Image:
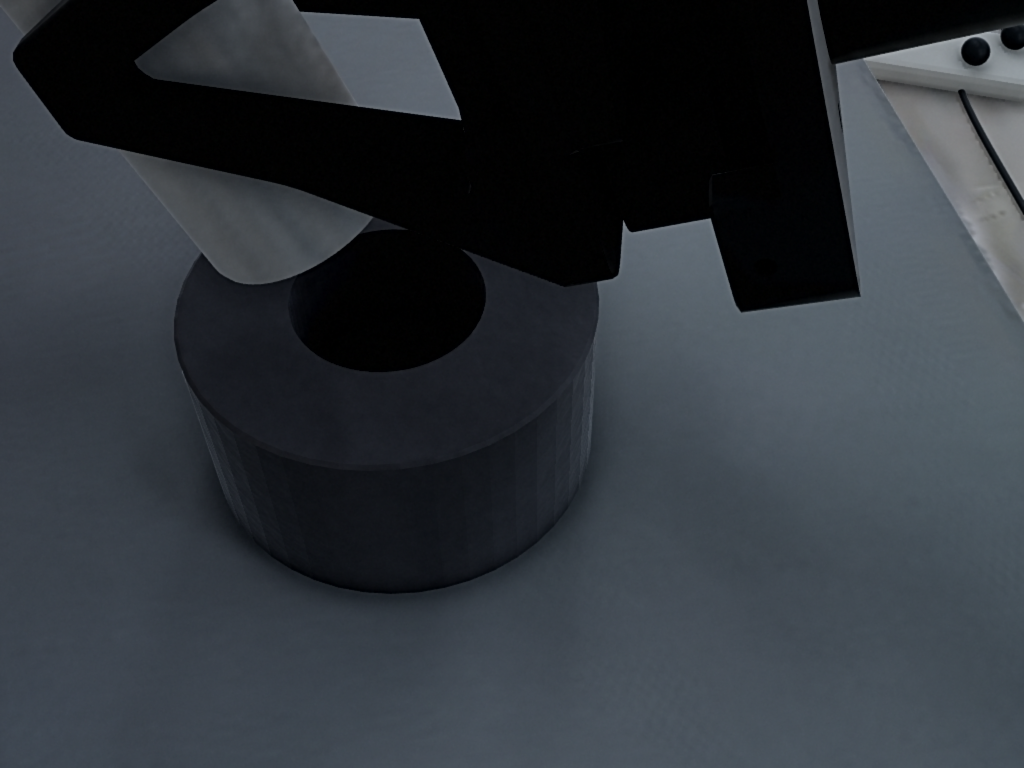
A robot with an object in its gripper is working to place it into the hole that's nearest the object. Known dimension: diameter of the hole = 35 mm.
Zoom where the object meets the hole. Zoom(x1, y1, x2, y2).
zoom(60, 0, 550, 490)
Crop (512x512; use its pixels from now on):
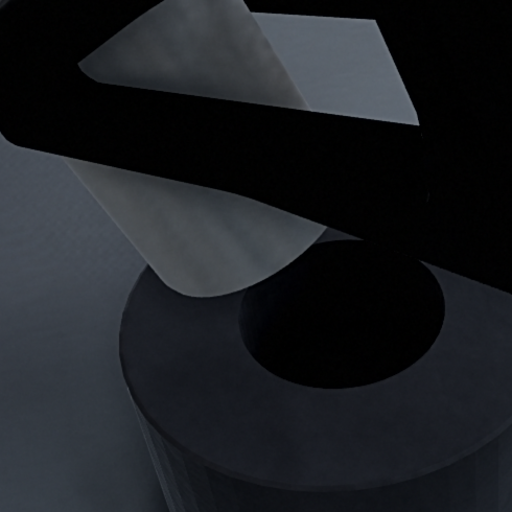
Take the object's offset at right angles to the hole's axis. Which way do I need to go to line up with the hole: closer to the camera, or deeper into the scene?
Closer to the camera.
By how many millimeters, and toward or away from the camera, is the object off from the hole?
3 mm away from the camera.
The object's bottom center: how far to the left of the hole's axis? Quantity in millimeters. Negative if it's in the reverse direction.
12
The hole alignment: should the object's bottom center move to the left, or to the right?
right
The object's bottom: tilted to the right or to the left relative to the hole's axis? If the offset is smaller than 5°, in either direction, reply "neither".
right
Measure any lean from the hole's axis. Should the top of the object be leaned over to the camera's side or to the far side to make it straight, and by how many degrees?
To the camera's side, 8 degrees.
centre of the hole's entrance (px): (342, 310)
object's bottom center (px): (254, 221)
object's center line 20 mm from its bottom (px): (184, 124)
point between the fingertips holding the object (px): (27, 21)
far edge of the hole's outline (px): (329, 241)
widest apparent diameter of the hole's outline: 207 px
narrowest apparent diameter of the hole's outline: 147 px
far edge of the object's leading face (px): (252, 164)
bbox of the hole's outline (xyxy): [238, 240, 444, 387]
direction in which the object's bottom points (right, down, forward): [0.40, 0.63, 0.67]
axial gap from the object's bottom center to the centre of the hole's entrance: 19 mm
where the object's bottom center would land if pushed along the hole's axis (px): (271, 306)
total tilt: 23°
